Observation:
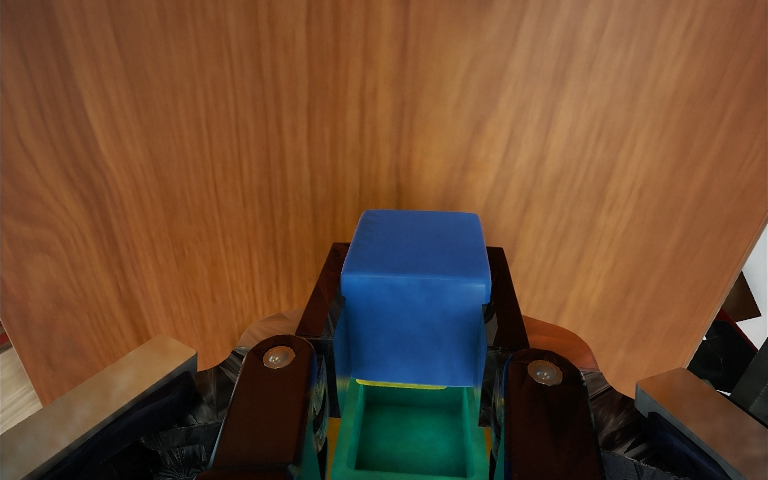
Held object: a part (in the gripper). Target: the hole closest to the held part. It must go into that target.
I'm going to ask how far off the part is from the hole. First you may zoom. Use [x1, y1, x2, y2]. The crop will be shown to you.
[250, 150, 580, 480]
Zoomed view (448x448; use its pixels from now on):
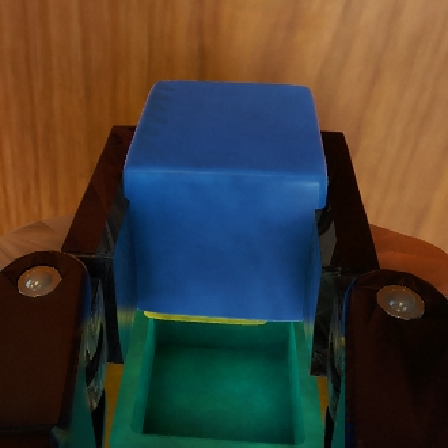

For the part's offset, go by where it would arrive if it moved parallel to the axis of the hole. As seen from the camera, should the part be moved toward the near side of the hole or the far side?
far

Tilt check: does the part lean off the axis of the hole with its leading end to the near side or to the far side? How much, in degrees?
Far side, 1.1°

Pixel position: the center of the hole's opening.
(219, 362)

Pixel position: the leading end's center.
(223, 257)

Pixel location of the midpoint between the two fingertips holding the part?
(226, 169)

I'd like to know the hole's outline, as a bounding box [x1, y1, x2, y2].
[129, 299, 306, 446]

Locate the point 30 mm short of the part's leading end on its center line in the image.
(226, 121)

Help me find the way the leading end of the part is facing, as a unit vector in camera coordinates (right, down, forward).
[0.02, 0.87, 0.50]

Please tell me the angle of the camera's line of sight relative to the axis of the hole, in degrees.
38.6°

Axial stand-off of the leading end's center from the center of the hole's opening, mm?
33.6 mm

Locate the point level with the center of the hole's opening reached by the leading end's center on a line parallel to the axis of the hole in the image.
(220, 375)

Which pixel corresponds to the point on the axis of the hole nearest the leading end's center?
(221, 246)

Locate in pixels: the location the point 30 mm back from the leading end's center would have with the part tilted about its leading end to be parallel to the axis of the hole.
(226, 119)
